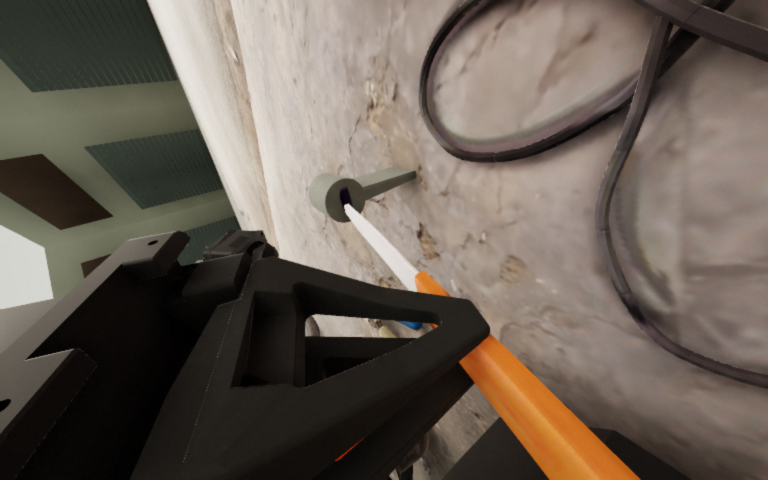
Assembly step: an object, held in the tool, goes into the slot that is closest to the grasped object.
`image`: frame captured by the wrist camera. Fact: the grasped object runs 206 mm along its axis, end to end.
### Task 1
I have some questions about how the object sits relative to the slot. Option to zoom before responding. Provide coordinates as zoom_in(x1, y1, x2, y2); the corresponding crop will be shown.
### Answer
zoom_in(300, 150, 400, 250)
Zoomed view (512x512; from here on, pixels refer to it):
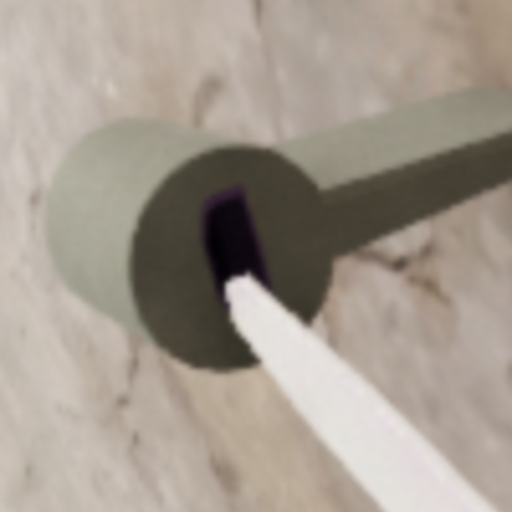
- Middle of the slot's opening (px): [237, 261]
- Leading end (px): [233, 301]
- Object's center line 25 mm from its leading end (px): [294, 369]
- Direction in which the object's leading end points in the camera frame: [-0.43, -0.45, 0.78]
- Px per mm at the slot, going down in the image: 6.4
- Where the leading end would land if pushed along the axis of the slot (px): [197, 283]
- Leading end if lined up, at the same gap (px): [274, 278]
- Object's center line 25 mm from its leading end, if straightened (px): [317, 342]

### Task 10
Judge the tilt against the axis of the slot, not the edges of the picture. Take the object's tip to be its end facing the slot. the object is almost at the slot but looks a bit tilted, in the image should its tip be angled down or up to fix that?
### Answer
its tip should be angled down.

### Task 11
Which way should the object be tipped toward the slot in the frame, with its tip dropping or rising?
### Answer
dropping

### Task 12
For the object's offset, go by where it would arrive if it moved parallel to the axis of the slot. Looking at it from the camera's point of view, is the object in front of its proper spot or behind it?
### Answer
front

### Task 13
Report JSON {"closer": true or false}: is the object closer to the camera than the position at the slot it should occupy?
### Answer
{"closer": true}

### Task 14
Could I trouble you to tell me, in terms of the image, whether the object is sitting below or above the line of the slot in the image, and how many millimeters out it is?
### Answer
Below, 6 mm

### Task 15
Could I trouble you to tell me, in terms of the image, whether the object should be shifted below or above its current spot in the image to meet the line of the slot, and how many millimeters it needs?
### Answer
Above, 6 mm

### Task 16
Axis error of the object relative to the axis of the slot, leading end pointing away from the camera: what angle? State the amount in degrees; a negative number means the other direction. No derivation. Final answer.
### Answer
3.1

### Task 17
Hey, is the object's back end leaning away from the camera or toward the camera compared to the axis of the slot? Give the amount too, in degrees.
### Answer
Toward, 3.1°
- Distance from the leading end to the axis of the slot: 7 mm
